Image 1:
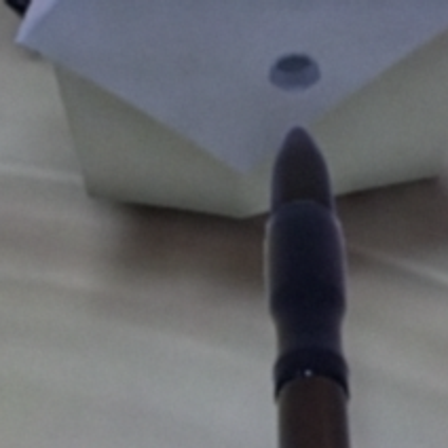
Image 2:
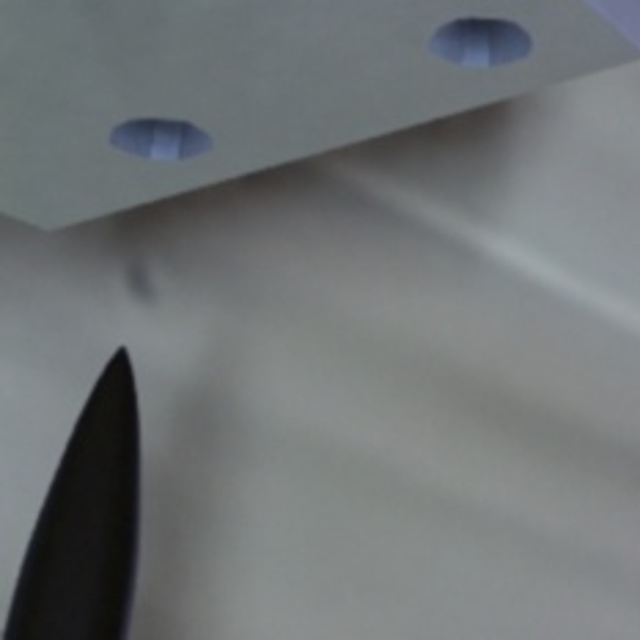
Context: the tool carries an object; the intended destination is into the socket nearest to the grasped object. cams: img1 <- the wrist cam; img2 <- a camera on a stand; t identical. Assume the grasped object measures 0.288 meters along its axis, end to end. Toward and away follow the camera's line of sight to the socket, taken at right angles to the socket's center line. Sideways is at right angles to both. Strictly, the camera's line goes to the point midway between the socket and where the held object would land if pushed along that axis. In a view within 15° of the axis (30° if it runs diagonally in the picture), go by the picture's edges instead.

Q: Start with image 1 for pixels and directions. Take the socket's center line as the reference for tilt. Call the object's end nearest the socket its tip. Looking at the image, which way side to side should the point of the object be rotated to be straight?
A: Left

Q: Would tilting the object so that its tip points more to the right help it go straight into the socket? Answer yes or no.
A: no

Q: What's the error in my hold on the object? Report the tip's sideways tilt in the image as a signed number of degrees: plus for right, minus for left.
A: 2.3°

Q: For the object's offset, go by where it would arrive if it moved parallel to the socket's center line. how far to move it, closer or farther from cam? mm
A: closer, 2.7 mm

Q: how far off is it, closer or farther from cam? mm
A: farther, 2.7 mm

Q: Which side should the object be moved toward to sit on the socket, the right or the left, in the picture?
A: right

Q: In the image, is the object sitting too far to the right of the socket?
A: No
